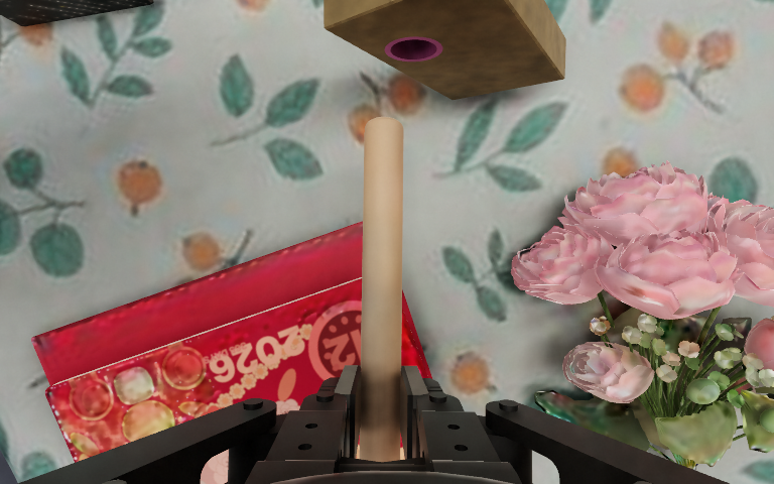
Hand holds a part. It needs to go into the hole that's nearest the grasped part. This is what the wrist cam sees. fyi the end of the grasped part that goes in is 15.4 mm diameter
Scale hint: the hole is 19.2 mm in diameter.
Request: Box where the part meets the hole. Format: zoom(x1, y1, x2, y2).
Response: zoom(220, 0, 560, 340)
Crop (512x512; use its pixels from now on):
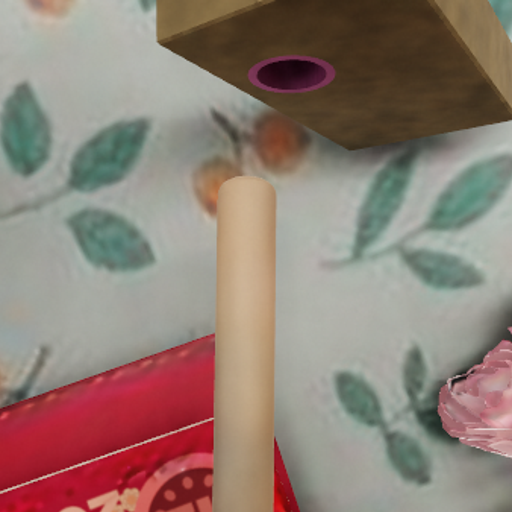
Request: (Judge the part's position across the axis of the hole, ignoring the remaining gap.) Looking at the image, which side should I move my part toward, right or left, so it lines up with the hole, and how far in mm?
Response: Right, 11.6 mm
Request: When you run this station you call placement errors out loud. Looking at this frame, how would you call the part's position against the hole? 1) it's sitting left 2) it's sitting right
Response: 1
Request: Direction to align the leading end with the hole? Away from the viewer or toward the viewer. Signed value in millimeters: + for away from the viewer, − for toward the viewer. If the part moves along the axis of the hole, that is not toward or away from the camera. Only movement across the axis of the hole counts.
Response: 10.6
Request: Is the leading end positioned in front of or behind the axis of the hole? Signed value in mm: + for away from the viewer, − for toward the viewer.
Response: -10.6
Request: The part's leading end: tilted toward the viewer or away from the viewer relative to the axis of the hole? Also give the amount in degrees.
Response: 6.9 degrees away
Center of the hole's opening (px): (291, 75)
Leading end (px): (247, 179)
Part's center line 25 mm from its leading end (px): (246, 274)
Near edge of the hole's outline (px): (292, 59)
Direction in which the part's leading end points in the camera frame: [0.01, -1.00, 0.06]
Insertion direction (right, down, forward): [0.01, -1.00, -0.06]
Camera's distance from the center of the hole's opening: 18.0 cm
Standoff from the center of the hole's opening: 30.7 mm
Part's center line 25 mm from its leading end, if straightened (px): (246, 276)
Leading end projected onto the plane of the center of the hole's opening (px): (247, 58)
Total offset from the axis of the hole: 15.7 mm
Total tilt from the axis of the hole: 6.9 degrees
